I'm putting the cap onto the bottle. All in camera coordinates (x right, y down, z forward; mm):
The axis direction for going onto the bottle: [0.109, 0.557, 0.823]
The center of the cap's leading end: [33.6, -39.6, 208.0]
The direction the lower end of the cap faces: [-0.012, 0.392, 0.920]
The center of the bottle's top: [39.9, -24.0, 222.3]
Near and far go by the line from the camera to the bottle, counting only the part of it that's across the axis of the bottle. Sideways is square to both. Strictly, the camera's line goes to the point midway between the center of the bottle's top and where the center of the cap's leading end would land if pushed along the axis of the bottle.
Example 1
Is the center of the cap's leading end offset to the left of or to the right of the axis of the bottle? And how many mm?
4.6 mm left

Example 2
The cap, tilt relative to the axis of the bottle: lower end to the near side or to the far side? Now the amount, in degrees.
10.2° to the far side

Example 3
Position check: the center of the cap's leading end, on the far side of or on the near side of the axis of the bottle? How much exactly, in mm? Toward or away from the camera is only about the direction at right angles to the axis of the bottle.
4.3 mm to the far side

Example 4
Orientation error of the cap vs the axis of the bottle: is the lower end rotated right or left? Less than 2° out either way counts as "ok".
left
